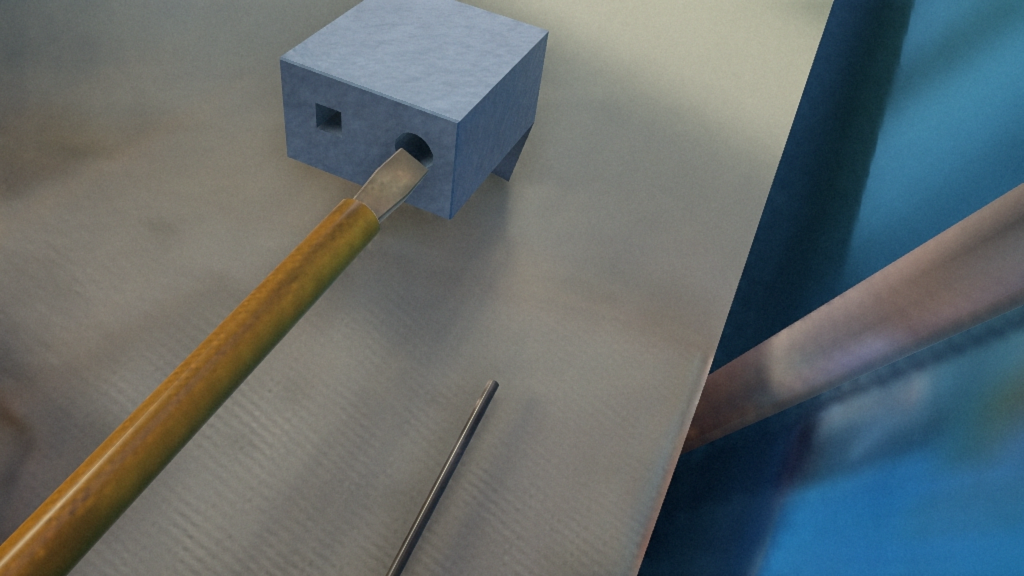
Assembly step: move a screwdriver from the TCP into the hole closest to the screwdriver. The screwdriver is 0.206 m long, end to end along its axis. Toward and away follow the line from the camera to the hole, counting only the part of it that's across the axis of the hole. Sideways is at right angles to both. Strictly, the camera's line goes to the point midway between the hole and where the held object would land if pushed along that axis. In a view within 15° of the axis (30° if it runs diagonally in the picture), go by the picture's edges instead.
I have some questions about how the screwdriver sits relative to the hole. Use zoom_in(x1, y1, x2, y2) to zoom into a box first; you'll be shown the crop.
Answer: zoom_in(320, 120, 520, 320)
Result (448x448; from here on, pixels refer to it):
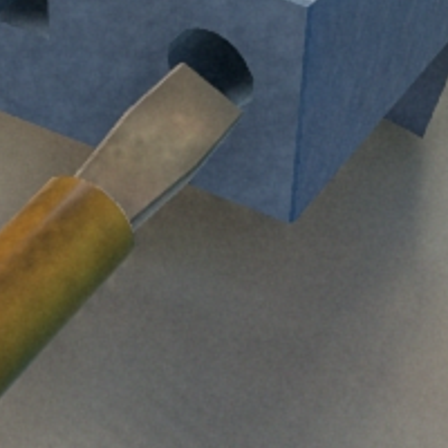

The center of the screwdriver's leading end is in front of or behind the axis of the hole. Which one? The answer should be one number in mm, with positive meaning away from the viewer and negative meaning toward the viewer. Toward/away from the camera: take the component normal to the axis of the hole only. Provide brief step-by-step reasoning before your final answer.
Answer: Leading end at (211, 89), hole at (210, 72)
Gap along the axis ≈ 4.9 mm
Pushed straight in, it lands at (243, 56)
Its miss has a component of 34.3 px toward the viewer
Scale that way ≈ 9.6 px/mm
Offset = 34.3 / 9.6 = 3.6 mm
Answer: -3.6

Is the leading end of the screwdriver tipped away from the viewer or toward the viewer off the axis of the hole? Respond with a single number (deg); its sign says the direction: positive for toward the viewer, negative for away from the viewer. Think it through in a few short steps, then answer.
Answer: Leading end at (211, 89)
20 mm back along its center line: (55, 265)
If it were straight, that would be at (63, 237)
The difference has a component of 29.6 px away from the viewer
At about 9.52 px/mm, that's 29.6 / 9.52 = 3.1 mm
Its tail end leans asin(3.1 / 20) = 9° that way, so its leading end points toward the viewer
Answer: 9
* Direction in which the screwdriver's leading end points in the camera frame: [0.46, -0.68, 0.56]
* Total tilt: 9°
